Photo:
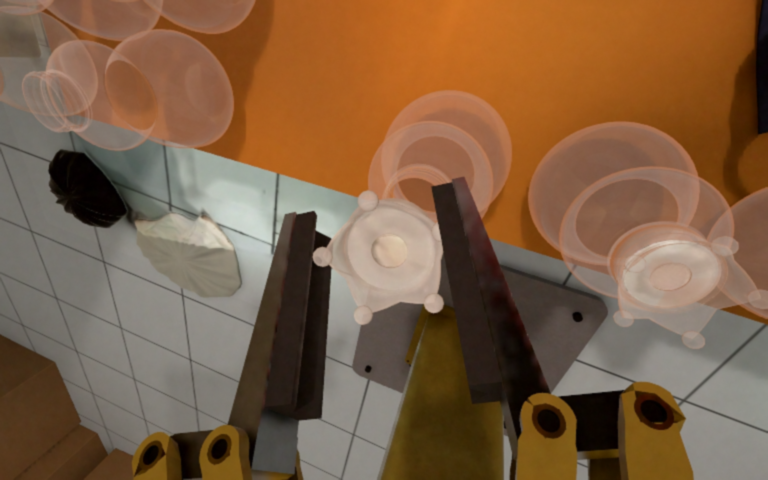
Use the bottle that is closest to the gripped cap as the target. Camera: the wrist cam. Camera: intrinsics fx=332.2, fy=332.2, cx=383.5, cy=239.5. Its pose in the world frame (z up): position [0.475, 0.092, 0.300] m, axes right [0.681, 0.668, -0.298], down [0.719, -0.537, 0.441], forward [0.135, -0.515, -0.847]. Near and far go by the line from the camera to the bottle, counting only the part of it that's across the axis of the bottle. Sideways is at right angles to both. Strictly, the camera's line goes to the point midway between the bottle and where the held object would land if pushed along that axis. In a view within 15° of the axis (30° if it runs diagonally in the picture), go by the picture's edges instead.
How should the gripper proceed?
Swing the gripped cap's rear end 4° left and 14° away from the camera, pivoting on its leading end. Move the gripped cap 0.7 mm right and 4.6 mm towards the camera. Then push it straight on.
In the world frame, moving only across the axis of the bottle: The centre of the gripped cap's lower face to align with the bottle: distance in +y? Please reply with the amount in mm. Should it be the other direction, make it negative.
4.6
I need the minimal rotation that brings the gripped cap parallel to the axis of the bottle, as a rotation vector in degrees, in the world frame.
[14, 0, 0]
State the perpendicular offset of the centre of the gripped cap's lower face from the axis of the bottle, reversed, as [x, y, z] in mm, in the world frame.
[-0.7, 4.6, 0.0]
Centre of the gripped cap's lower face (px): x=393, y=240
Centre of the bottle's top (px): x=414, y=208
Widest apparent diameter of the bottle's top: 70 px
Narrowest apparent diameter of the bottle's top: 64 px
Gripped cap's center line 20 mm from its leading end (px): x=387, y=255
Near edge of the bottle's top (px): x=432, y=179
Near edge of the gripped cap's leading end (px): x=414, y=203
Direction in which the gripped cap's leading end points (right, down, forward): [0.13, -0.29, 0.95]
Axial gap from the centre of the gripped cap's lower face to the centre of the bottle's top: 30.6 mm
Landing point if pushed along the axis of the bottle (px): x=409, y=215
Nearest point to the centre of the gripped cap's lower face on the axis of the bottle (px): x=399, y=233
